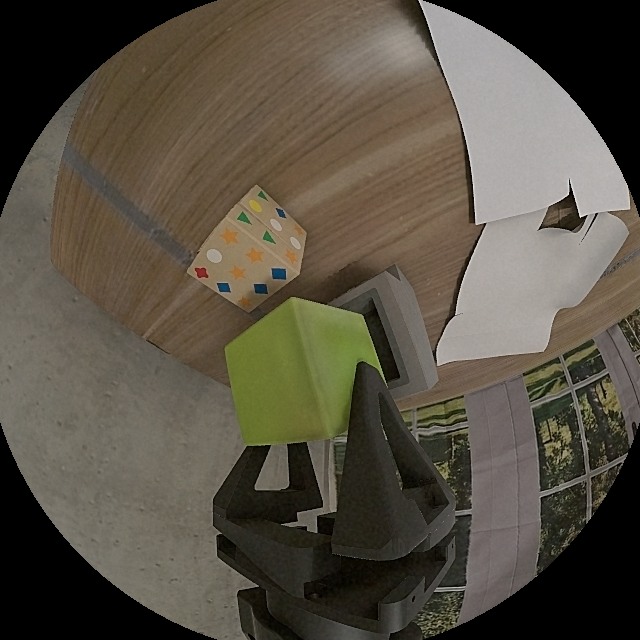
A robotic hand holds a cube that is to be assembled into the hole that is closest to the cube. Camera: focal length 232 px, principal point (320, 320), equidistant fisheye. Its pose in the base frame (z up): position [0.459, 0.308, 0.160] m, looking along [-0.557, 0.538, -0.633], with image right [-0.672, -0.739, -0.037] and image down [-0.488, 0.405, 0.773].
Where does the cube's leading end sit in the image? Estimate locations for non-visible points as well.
(338, 373)
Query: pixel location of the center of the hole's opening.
(348, 351)
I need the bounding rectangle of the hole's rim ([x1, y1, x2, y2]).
[307, 296, 401, 400]
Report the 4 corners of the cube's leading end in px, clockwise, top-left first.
(295, 348), (363, 313), (394, 404), (316, 423)
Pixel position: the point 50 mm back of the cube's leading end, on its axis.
(274, 382)
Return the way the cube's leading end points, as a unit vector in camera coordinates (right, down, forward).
[0.62, 0.10, 0.78]
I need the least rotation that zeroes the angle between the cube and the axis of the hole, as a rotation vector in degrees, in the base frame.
[0, -2, 0]
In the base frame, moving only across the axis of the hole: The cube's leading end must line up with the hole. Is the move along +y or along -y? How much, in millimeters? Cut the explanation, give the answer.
+y, 1 mm
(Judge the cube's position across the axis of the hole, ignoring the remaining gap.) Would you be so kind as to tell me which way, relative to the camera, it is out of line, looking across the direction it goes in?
Toward the camera
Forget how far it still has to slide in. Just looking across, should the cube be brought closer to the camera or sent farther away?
farther away
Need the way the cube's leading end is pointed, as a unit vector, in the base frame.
[-0.90, 0.00, -0.43]
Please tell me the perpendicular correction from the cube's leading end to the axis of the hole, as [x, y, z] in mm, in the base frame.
[6.4, 1.2, -12.2]
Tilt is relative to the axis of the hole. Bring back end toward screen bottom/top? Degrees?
Toward screen bottom, 2°
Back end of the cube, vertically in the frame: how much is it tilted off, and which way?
2°, up
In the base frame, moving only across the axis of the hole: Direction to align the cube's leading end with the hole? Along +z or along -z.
-z
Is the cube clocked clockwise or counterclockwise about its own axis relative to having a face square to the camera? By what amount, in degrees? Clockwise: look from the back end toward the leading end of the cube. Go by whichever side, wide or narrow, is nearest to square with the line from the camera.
counterclockwise, 10°
